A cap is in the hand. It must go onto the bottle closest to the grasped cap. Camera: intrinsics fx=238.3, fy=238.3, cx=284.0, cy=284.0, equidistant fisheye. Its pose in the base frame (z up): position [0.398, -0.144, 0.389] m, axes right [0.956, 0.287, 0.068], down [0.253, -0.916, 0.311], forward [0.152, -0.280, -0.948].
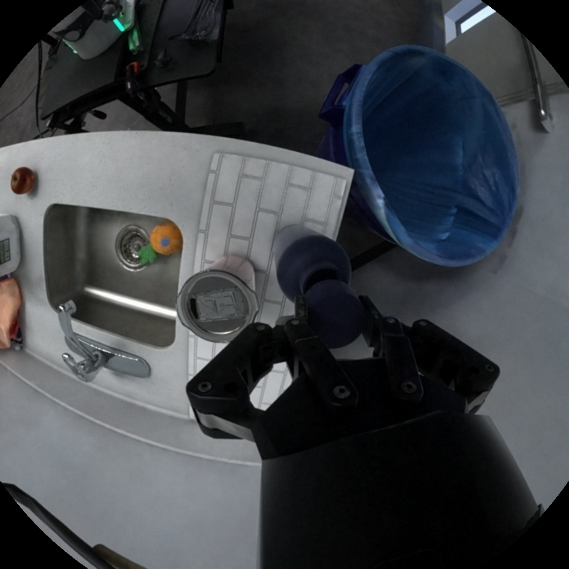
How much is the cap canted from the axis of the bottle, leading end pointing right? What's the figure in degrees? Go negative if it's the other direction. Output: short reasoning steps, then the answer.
Leading end at (329, 305)
20 mm back along its center line: (333, 317)
If it were straight, that would be at (336, 317)
The difference has a component of 2.5 px left
At about 1.41 px/mm, that's 2.5 / 1.41 = 1.8 mm
Its back end leans asin(1.8 / 20) = 5° that way, so its leading end points right
So: 5
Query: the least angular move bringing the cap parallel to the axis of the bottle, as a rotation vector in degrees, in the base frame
[-3, 5, 0]
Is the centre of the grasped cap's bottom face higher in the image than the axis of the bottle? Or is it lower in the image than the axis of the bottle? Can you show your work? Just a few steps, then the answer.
Leading end at (329, 305), bottle at (325, 288)
Gap along the axis ≈ 9.0 mm
Pushed straight on, it lands at (326, 301)
Its miss has a component of 12.3 px down in the image
Scale that way ≈ 1.2 px/mm
Offset = 12.3 / 1.2 = 10.3 mm
So: lower
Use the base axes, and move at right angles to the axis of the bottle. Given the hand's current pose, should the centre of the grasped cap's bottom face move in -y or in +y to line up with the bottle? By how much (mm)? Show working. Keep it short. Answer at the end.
Move right ≈ -1.3 mm, along [0.96, 0.29, 0.00]
Move down in the image ≈ -10.2 mm, along [0.29, -0.96, 0.00]
y: -1.3 × 0.29 + -10.2 × -0.96 = 9.4 mm
So: +y, 9.4 mm
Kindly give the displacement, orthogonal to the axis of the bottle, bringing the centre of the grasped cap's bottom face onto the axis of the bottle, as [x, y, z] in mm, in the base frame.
[-4.2, 9.4, 0.0]
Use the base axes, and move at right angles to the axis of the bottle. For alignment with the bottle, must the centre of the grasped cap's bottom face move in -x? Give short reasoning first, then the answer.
Move right ≈ -1.3 mm, along [0.96, 0.29, 0.00]
Move down in the image ≈ -10.2 mm, along [0.29, -0.96, 0.00]
x: -1.3 × 0.96 + -10.2 × 0.29 = -4.2 mm
So: yes
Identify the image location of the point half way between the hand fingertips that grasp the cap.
(330, 306)
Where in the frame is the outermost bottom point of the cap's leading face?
(327, 329)
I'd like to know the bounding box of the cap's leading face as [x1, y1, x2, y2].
[301, 279, 356, 329]
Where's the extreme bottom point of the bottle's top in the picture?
(324, 310)
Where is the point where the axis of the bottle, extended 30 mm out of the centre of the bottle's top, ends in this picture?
(336, 303)
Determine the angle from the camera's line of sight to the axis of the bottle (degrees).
24°
